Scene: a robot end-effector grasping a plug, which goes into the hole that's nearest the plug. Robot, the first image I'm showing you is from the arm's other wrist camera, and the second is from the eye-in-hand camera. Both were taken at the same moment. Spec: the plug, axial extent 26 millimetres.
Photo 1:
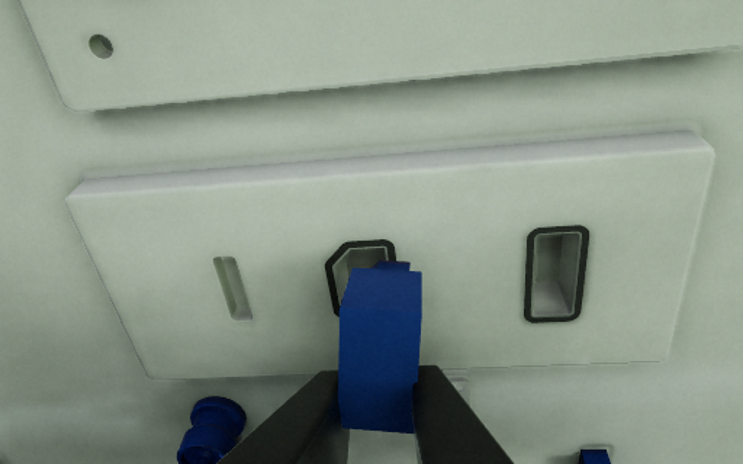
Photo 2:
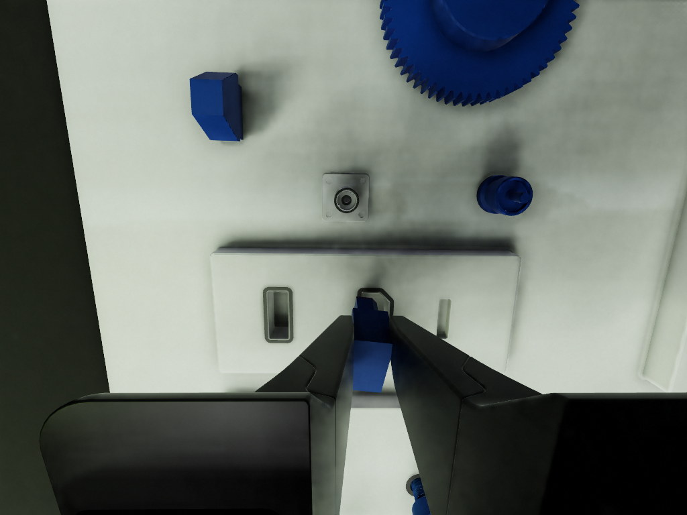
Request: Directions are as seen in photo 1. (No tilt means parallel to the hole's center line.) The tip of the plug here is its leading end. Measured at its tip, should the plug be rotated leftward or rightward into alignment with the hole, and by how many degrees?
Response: Leftward, 2.4°
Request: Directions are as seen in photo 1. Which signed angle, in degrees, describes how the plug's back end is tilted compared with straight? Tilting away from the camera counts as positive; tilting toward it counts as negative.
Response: -14.7°
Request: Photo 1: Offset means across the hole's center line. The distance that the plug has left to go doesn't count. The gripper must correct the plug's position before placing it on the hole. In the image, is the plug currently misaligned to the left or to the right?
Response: To the right
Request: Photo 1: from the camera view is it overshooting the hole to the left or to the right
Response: to the right
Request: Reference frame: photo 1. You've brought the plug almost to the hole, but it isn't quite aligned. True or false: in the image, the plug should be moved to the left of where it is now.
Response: True
